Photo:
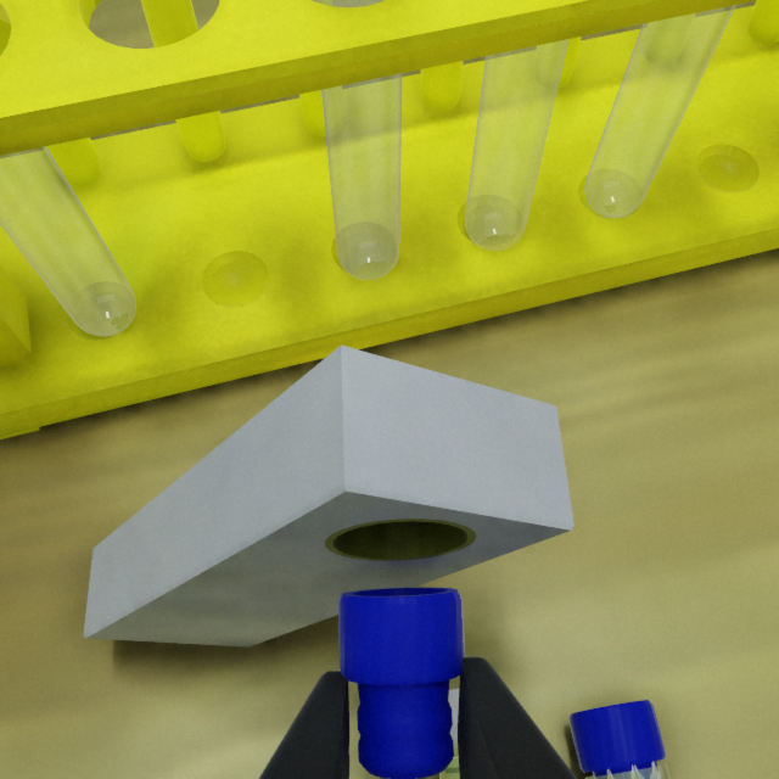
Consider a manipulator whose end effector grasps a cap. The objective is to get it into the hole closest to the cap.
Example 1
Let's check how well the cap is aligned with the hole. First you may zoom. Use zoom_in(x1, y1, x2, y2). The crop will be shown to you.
zoom_in(180, 409, 550, 779)
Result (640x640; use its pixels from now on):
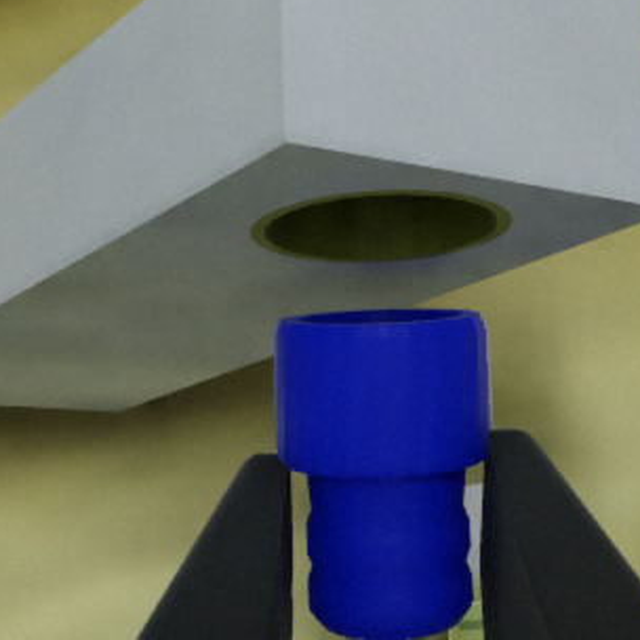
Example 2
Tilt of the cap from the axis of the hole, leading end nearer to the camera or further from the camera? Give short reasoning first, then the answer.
If it were straight, the cap would be seen about 78° from end-on
It's seen about 94° from end-on
Its rear end leans 94 - 78 = 16° further from the camera, so its leading end points nearer to the camera
=> Nearer
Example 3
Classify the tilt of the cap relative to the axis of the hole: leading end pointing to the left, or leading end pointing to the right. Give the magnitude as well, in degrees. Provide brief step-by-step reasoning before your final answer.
Leading end at [379, 316]
20 mm back along its center line: [390, 599]
If it were straight, that would be at [395, 609]
The difference has a component of 4.2 px to the left
At about 14.16 px/mm, that's 4.2 / 14.16 = 0.3 mm
Its rear end leans asin(0.3 / 20) = 1° that way, so its leading end points to the right
=> Right, 1 degree
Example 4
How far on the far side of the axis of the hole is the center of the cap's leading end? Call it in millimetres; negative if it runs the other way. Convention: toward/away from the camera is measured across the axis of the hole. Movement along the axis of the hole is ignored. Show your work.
Leading end at [379, 316], hole at [381, 229]
Gap along the axis ≈ 5.1 mm
Pushed straight in, it lands at [376, 249]
Its miss has a component of 20.3 px further from the camera
Scale that way ≈ 3.57 px/mm
Offset = 20.3 / 3.57 = 5.7 mm
=> +5.7
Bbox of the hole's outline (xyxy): [264, 194, 498, 259]
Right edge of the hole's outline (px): [498, 223]
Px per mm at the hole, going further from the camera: 3.7
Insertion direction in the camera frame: [-0.05, -0.90, 0.44]
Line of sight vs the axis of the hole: 74 degrees
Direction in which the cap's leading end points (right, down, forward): [-0.04, -0.99, 0.17]
